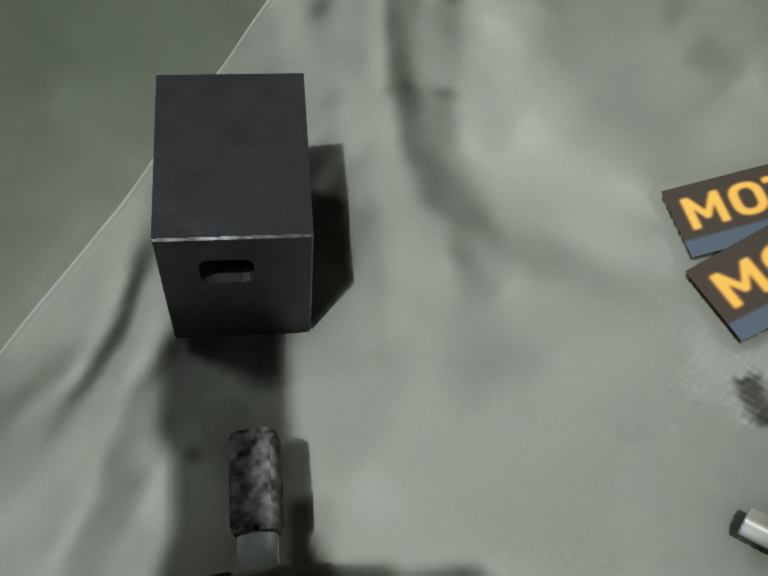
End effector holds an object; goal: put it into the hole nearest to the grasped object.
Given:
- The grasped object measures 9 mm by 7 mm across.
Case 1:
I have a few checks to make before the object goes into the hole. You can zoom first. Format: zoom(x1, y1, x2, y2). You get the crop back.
zoom(60, 150, 460, 550)
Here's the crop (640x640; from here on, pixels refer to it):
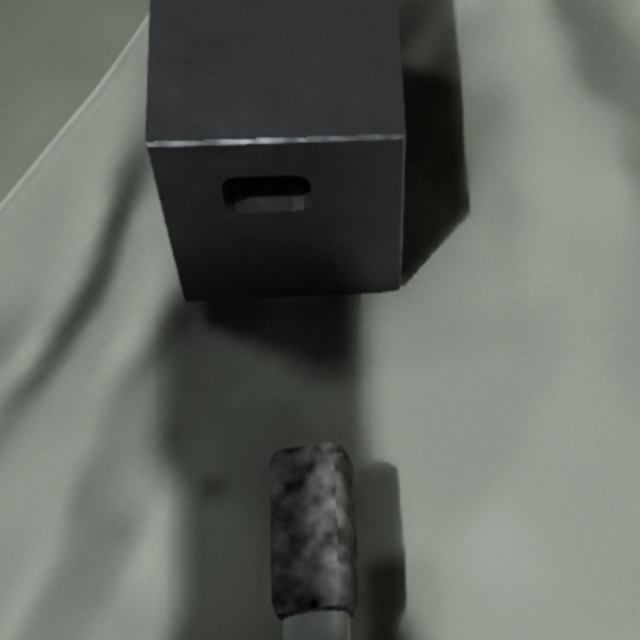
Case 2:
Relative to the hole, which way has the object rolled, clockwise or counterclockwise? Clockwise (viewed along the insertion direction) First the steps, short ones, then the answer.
Across its leading end, its midline runs from (275, 455) to (347, 444)
Matched to the hole, that would run from (274, 452) to (348, 447)
So it's rolled about 14° counterclockwise
Answer: Counterclockwise
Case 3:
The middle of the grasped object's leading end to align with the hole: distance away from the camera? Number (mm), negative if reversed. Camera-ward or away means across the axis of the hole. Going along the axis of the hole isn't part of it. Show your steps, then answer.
Leading end at (311, 450), hole at (267, 194)
Gap along the axis ≈ 30.8 mm
Pushed straight in, it lands at (305, 219)
Its miss has a component of 25.6 px away from the camera
Scale that way ≈ 4.0 px/mm
Offset = 25.6 / 4.0 = 6.4 mm
Answer: -6.4
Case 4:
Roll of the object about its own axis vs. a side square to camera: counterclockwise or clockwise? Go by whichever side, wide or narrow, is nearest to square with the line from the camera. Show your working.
Across its leading end, its midline runs from (275, 455) to (347, 444)
Square to the camera, that would run from (274, 452) to (348, 448)
So it's rolled about 16° counterclockwise
Answer: Counterclockwise
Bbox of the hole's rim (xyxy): [221, 175, 311, 212]
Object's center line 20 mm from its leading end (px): (316, 621)
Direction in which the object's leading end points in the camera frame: [-0.09, -0.87, 0.49]
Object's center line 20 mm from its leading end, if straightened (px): (315, 621)
